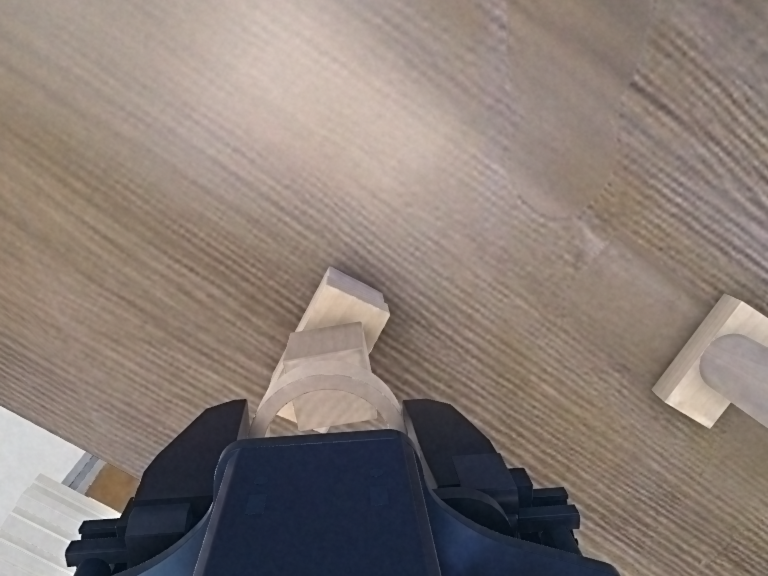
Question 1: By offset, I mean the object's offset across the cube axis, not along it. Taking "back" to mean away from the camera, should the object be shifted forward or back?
back
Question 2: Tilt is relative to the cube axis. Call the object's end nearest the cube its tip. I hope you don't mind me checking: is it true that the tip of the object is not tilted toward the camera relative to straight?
Yes
